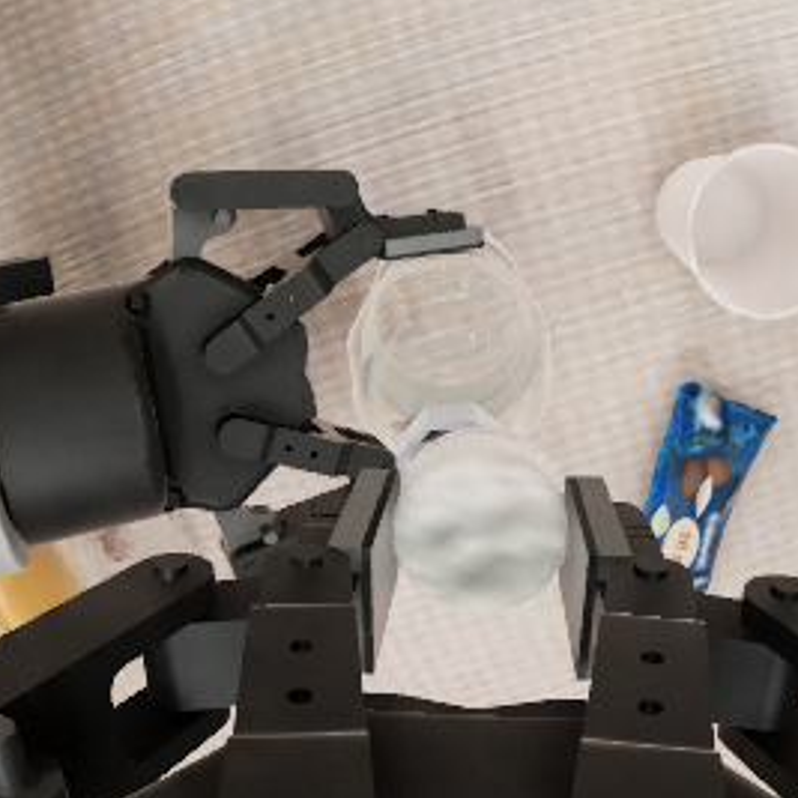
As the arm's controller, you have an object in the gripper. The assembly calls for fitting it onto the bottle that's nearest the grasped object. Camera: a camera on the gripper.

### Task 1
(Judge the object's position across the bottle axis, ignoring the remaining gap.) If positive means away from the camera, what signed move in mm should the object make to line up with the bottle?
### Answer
+1 mm
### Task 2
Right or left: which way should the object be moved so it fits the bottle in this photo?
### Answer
left
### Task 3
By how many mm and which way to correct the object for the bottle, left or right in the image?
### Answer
5 mm left
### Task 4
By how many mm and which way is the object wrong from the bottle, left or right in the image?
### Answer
5 mm right
